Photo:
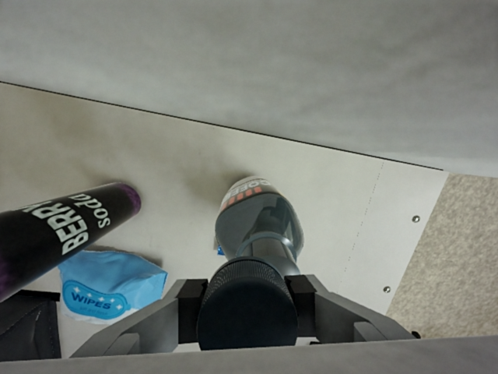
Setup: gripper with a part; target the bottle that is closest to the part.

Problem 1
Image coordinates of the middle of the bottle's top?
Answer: [271, 282]

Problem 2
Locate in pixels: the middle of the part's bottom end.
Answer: [246, 296]

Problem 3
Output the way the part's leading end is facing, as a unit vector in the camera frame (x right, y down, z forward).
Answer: [-0.04, 0.01, 1.00]

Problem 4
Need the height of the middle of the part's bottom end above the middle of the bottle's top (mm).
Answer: 7.3

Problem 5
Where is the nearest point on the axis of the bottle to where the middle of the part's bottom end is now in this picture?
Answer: [273, 294]

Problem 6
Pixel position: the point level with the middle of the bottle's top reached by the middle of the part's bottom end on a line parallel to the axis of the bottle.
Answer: [246, 284]

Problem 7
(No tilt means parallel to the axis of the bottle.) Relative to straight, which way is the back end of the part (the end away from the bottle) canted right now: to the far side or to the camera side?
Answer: Camera side
